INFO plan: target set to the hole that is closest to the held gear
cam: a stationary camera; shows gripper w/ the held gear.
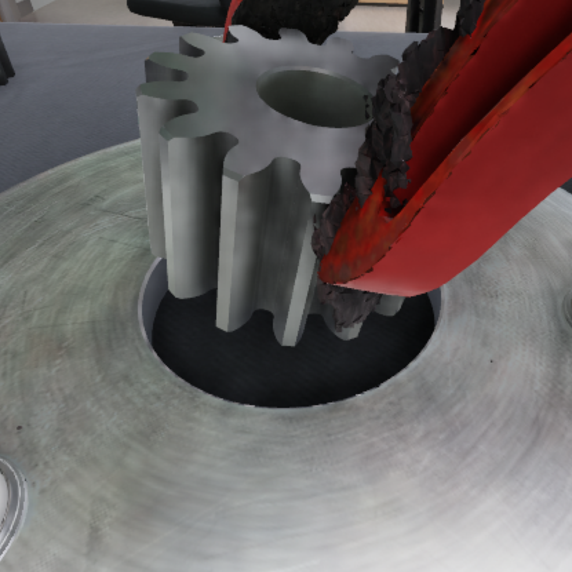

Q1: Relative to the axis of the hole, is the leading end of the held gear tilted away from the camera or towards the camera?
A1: Away

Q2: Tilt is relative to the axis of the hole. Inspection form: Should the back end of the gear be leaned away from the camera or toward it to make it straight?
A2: The back end should be leaned 7° away from the camera.

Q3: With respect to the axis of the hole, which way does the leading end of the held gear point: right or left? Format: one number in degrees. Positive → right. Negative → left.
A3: -9

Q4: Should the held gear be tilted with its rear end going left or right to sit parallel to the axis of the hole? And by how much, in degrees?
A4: 9° left
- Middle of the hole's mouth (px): (296, 277)
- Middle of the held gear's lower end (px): (291, 236)
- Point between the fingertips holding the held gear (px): (298, 169)
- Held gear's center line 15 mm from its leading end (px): (306, 160)
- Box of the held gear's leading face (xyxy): [151, 159, 415, 347]
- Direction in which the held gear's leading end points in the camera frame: [-0.22, 0.71, 0.67]
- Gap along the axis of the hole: 9.2 mm
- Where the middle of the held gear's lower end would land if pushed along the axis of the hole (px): (293, 278)
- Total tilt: 12°
